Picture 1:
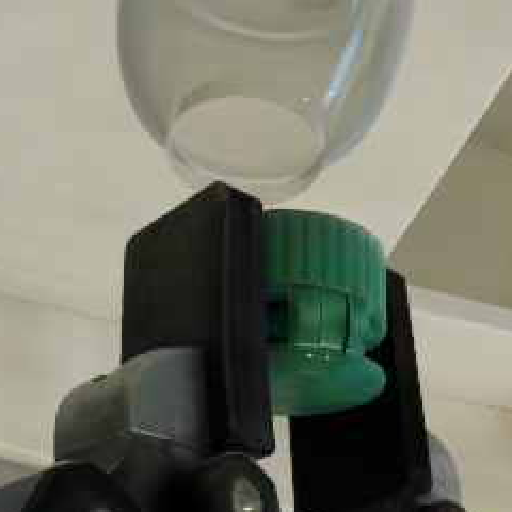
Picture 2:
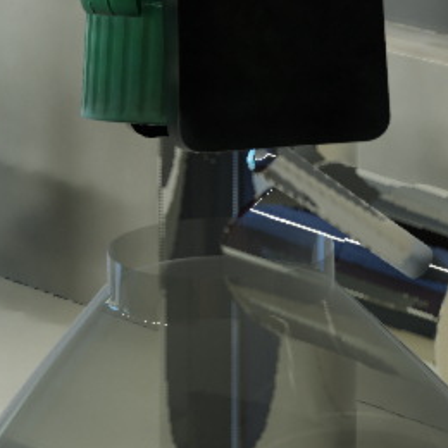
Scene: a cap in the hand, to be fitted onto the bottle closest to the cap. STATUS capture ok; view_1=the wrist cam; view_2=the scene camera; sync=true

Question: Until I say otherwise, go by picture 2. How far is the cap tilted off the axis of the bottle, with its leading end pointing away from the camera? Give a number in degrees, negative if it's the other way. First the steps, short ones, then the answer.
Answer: If it were straight, the cap would be seen about 76° from end-on
It's seen about 88° from end-on
Its back end leans 88 - 76 = 12° further from the camera, so its leading end points nearer to the camera
So: -12
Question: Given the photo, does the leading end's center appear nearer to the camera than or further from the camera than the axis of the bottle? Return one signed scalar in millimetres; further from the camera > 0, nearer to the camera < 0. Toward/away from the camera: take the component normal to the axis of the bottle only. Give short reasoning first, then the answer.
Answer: Picture 2: leading end at (222, 122), bottle at (221, 287)
Picture 1: leading end at (284, 257), bottle at (246, 135)
Let g be the gap along the axis, d the offset away from picture 2's camera, and s the offset to the right in picture 2
s ≈ 0.5 mm
In picture 2 it looks 17.2 mm out along the axis: 0.96 g + 0.28 d = 17.2
In picture 1 it looks 8.1 mm across the axis (right is positive): 0.66 d - 0.75 s = 8.1
Solving: g = 14.2 mm, d = 12.8 mm
So: 12.8
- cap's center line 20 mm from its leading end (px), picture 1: (283, 385)
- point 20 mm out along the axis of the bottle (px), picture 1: (232, 238)
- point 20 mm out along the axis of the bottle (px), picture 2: (216, 96)
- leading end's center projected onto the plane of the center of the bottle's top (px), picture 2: (225, 252)
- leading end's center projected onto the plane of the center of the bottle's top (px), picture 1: (290, 187)
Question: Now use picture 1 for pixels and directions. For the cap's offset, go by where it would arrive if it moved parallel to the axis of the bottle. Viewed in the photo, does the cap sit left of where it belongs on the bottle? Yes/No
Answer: No
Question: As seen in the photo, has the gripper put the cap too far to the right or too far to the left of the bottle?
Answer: It has put it too far to the right.
